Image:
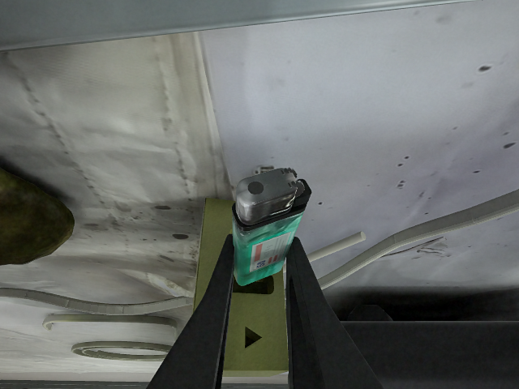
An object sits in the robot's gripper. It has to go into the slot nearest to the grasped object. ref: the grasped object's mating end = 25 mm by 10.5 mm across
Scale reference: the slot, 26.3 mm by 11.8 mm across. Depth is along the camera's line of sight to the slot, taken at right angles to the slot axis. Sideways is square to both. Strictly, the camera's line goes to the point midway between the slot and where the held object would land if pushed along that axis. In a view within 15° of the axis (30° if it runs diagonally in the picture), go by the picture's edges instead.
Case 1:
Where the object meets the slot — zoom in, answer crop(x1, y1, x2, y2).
crop(210, 140, 410, 340)
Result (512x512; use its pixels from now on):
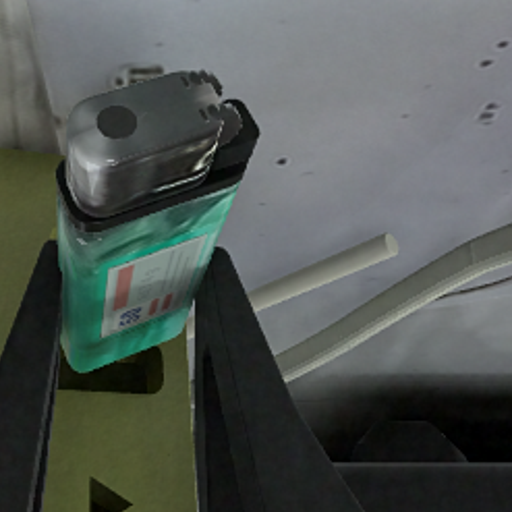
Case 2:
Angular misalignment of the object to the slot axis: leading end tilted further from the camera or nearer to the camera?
further
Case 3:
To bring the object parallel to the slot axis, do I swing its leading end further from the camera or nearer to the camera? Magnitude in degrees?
6.4° nearer
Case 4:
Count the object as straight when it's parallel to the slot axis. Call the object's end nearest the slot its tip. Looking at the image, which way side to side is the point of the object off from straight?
Right
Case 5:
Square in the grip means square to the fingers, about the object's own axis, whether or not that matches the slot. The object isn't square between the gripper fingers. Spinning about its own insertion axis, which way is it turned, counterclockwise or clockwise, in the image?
counterclockwise
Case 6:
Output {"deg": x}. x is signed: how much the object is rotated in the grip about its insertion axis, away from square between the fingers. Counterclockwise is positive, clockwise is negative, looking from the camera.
{"deg": 23.8}
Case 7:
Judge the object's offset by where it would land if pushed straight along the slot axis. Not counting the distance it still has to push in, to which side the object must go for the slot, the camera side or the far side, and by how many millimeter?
To the camera side, 1.8 mm.
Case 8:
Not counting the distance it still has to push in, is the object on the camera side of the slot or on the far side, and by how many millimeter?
On the far side, 1.8 mm.
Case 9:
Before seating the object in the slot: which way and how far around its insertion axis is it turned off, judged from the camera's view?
counterclockwise 22.2°
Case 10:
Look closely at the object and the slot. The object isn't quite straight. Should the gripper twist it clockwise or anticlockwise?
clockwise
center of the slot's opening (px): (104, 364)
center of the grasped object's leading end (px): (121, 331)
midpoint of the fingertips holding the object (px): (133, 257)
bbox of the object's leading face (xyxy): [60, 293, 182, 373]
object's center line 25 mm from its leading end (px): (130, 284)
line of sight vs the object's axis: 19.0°
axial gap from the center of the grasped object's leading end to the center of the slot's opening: 15.1 mm
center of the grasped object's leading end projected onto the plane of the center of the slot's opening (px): (106, 356)
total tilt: 9.3°
